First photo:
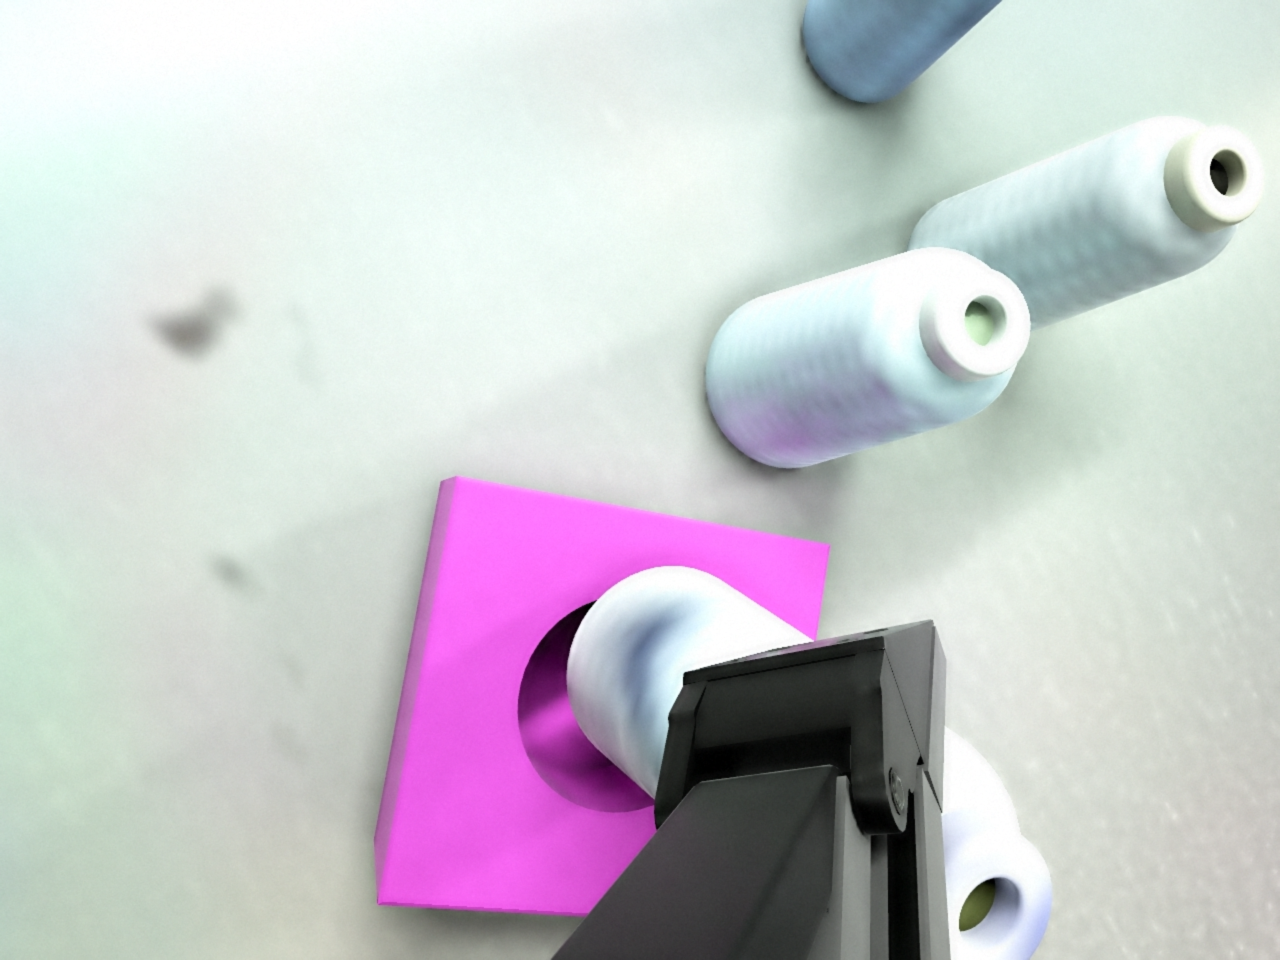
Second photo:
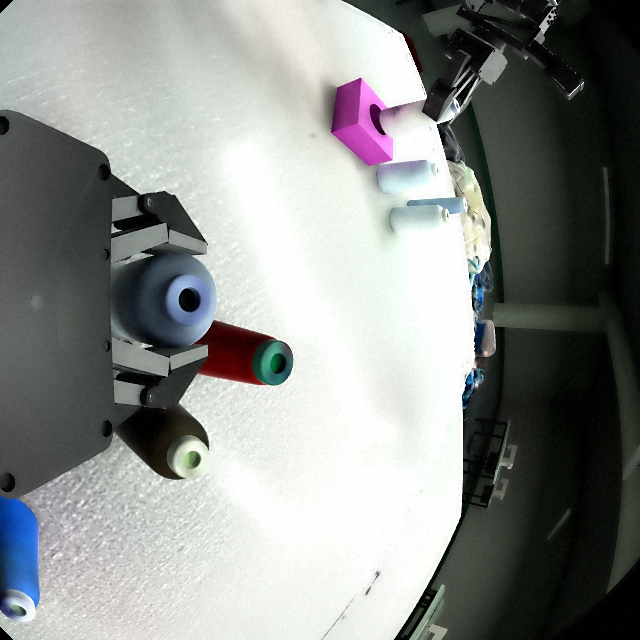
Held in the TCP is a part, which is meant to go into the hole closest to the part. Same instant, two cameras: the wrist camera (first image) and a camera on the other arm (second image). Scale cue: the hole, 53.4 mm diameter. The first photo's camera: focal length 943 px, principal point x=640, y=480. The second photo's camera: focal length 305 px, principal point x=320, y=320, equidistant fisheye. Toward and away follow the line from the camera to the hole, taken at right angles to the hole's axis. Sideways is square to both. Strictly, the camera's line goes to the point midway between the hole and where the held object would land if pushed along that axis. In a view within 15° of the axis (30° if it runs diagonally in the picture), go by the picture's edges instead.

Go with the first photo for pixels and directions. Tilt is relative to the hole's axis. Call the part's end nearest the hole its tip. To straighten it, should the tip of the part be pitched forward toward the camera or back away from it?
The tip should be pitched back away from the camera.
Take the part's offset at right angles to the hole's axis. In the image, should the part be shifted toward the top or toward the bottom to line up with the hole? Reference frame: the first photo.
Toward the bottom
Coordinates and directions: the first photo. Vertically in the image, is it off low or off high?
High
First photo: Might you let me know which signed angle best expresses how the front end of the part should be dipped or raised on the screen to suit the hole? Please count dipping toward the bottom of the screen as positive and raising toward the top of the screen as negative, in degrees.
+4°
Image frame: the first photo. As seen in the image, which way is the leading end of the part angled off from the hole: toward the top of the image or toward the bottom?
top
